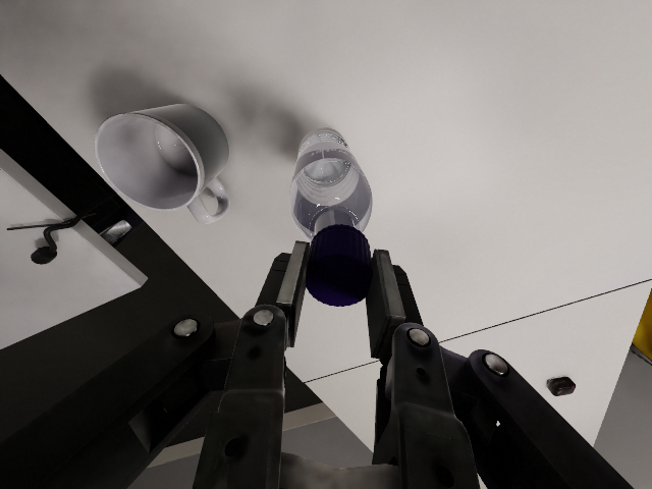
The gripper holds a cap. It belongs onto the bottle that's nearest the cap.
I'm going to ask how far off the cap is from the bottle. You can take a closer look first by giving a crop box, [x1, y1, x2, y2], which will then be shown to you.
[250, 160, 400, 310]
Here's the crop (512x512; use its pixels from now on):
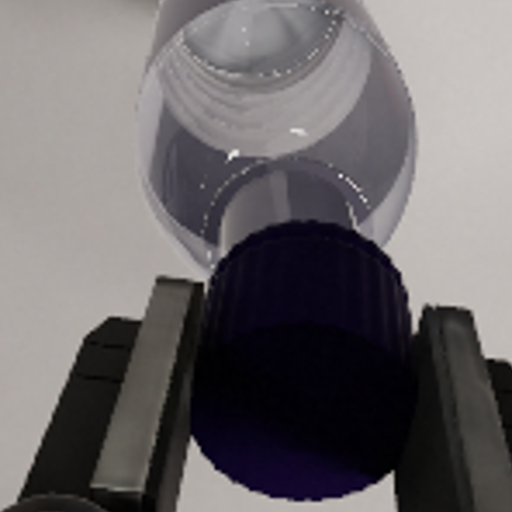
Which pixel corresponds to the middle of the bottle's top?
(288, 238)
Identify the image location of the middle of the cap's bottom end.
(306, 307)
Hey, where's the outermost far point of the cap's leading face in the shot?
(318, 386)
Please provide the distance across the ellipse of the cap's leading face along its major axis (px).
202 px
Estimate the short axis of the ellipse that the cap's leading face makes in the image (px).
169 px
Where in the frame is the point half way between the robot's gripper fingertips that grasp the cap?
(305, 359)
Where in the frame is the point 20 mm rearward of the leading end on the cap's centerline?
(303, 394)
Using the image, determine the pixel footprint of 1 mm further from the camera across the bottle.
4.8
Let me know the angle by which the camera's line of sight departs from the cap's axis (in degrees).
34°
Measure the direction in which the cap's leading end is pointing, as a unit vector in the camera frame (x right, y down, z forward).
[0.07, -0.54, 0.84]
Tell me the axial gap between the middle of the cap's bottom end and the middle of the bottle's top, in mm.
30.8 mm
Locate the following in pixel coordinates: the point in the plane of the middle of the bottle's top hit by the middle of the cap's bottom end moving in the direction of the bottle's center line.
(290, 208)
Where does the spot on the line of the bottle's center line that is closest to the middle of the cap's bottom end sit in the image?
(303, 340)
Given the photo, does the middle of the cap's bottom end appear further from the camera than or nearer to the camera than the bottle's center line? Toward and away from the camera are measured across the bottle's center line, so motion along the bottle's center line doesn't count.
nearer
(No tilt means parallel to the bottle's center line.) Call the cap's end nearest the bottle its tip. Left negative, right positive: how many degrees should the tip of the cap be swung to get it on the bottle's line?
-6°
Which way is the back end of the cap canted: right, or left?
It's canted left.
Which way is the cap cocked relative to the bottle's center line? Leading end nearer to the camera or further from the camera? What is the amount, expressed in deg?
further, 2°
